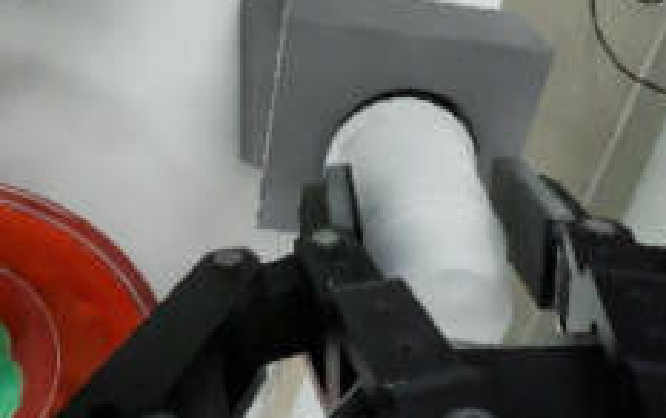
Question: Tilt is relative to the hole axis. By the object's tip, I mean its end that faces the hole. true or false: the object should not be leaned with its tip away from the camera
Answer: true
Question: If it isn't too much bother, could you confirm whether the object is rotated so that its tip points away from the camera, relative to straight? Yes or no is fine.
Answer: Yes
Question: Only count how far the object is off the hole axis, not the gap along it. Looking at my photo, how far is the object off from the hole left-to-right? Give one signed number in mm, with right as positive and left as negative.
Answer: -2 mm
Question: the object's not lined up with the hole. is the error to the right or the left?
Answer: to the left
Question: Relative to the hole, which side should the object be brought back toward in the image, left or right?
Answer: Right
